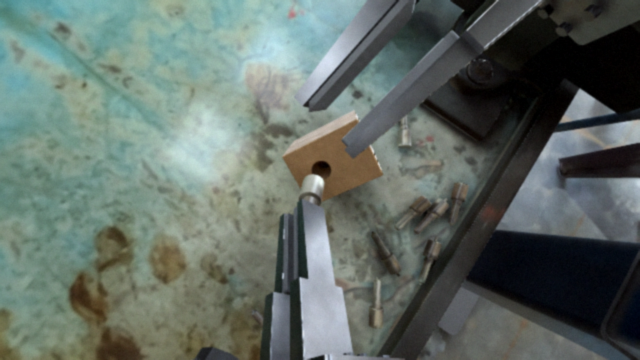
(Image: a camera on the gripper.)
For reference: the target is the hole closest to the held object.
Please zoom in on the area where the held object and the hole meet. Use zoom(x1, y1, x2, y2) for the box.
zoom(290, 130, 390, 230)
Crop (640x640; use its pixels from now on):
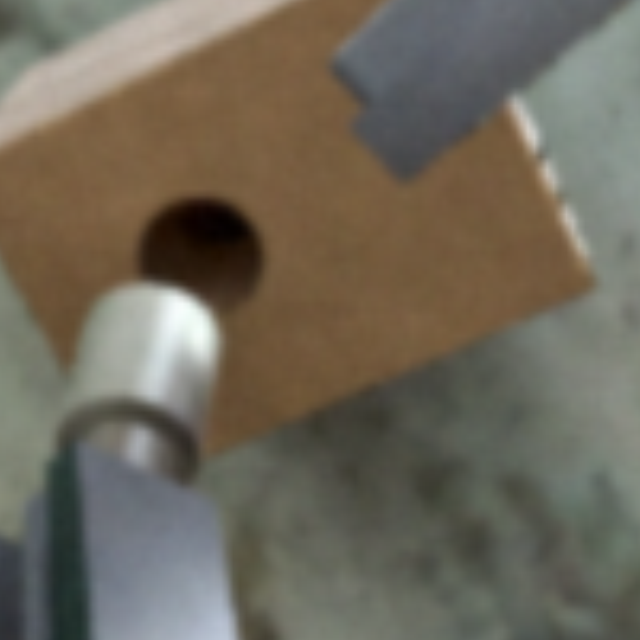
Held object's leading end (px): (153, 335)
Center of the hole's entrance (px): (200, 259)
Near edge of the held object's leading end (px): (166, 283)
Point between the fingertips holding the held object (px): (74, 538)
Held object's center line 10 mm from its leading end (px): (138, 401)
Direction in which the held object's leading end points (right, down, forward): [0.12, -0.63, 0.76]
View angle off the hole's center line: 20°
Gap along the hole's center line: 25.2 mm
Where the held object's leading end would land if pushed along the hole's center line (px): (175, 254)
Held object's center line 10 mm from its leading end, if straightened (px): (142, 374)
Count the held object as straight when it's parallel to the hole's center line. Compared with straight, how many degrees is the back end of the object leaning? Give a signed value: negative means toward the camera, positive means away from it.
+18°
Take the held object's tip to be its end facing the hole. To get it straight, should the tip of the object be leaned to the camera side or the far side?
Lean it 18° to the far side.
